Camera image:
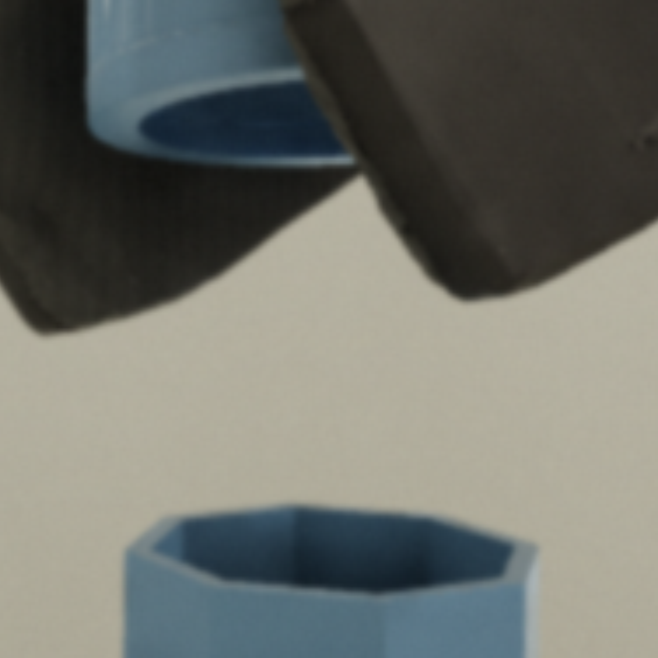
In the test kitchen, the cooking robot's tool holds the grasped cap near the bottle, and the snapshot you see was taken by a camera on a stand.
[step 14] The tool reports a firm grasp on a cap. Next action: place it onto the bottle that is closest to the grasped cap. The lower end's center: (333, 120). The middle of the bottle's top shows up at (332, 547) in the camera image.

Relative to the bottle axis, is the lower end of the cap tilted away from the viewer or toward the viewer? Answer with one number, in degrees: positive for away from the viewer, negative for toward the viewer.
-13.6
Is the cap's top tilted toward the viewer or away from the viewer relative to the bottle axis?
away
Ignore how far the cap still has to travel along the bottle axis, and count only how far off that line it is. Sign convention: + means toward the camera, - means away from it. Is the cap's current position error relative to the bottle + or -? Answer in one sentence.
The error is -.
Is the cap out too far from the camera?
Yes
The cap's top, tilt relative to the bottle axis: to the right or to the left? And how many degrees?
3.2 degrees left
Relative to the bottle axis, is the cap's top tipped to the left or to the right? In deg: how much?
3.2 degrees left
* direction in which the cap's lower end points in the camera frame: [0.01, 0.99, -0.16]
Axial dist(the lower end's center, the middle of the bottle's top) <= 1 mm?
no
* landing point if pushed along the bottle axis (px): (328, 519)
